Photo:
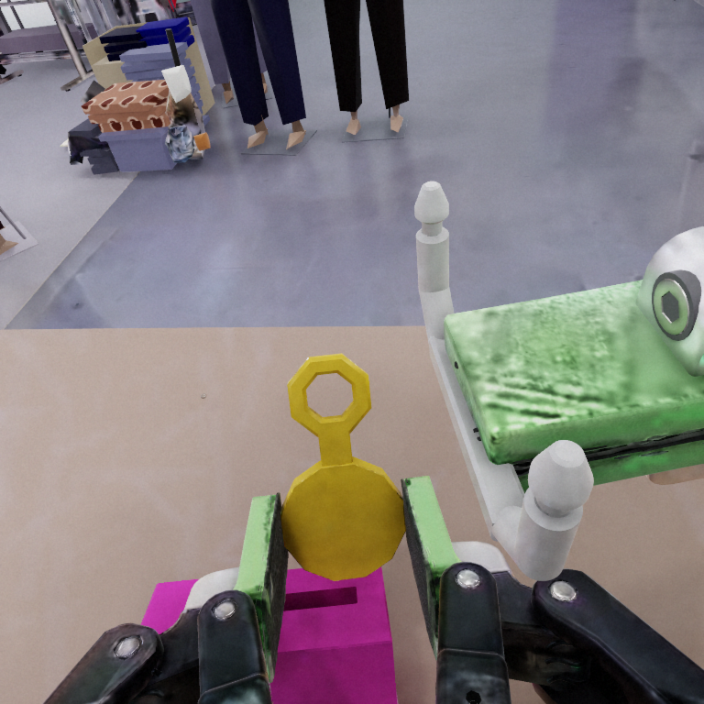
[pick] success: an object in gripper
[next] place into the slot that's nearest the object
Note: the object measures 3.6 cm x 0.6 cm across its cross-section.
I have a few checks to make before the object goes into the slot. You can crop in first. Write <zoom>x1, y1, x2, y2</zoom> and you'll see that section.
<zoom>150, 290, 540, 680</zoom>
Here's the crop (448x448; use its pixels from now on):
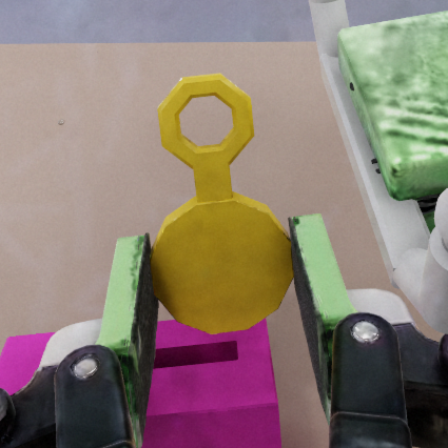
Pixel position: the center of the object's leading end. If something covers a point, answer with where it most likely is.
[229, 326]
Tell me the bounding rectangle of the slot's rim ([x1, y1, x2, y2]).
[98, 340, 238, 374]
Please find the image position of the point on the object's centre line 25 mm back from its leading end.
[219, 237]
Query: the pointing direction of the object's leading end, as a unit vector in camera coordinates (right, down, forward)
[0.10, 0.98, 0.17]
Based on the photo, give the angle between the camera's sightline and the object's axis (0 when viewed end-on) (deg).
57.4°
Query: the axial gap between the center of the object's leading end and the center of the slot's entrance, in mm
7.9 mm
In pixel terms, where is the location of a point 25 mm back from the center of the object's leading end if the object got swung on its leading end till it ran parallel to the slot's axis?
[220, 247]
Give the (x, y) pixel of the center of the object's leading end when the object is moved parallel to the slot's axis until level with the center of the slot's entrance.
[231, 349]
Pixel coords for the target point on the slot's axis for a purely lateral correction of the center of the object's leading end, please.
[165, 333]
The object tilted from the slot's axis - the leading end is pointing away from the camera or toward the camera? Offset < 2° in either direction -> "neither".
toward
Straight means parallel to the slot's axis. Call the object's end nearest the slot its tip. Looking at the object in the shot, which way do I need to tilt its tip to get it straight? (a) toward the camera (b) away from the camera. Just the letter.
b
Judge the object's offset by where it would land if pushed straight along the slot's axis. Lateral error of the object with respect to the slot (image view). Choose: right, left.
Right
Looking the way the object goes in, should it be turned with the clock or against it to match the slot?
With it
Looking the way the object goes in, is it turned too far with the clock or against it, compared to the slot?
Against it
